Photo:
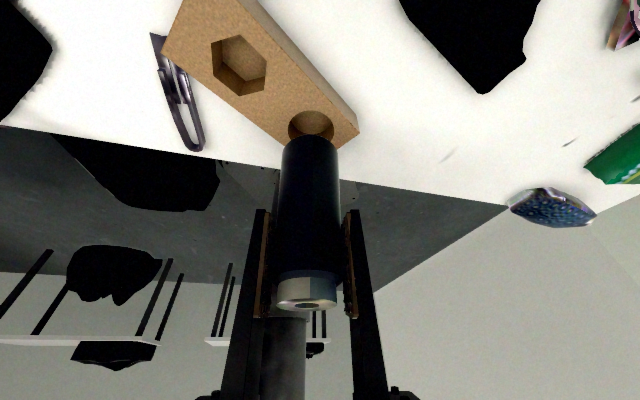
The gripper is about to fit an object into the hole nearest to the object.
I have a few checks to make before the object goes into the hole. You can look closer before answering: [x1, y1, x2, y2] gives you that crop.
[120, 0, 500, 380]
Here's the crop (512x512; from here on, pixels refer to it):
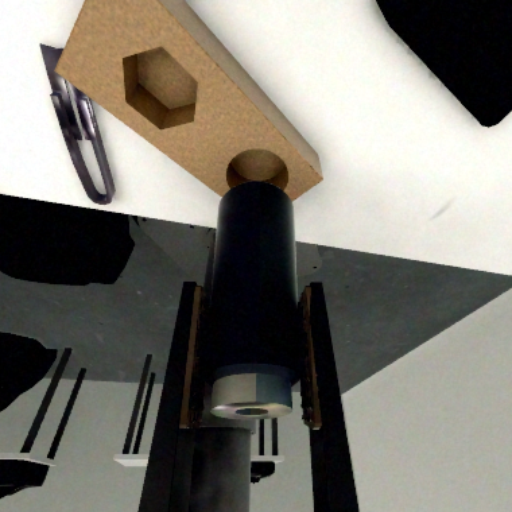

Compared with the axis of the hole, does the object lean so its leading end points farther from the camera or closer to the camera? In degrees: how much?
closer, 1 deg

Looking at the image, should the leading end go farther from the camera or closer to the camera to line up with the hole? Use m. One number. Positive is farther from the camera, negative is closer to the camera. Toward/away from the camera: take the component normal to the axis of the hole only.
+0.014

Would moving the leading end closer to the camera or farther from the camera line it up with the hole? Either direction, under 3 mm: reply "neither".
farther
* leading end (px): [256, 209]
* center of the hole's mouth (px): [257, 178]
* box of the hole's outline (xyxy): [225, 148, 288, 202]
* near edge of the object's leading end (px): [257, 179]
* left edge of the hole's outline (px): [226, 176]
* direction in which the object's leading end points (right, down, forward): [-0.02, -0.80, 0.60]
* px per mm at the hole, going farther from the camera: 1.3
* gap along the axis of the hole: 0.049 m
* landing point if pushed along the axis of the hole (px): [257, 159]
